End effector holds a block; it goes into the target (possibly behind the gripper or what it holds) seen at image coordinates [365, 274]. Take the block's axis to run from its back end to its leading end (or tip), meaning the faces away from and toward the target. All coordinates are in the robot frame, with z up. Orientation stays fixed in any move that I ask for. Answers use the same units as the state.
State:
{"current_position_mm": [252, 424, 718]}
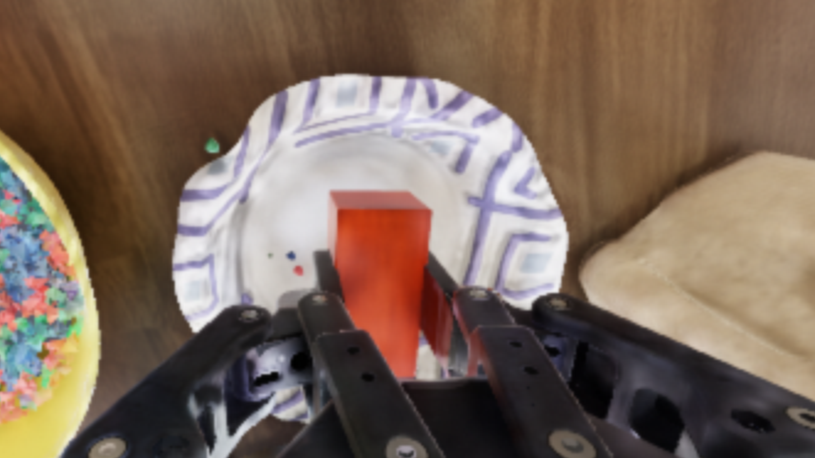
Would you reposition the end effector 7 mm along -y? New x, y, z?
[252, 417, 718]
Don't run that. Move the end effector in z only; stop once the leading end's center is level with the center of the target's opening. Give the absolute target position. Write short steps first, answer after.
Now at [252, 424, 718]
Move by [0, 0, -5]
x: 252 + 0 = 252
y: 424 + 0 = 424
z: 718 - 5 = 713
=> [252, 424, 713]
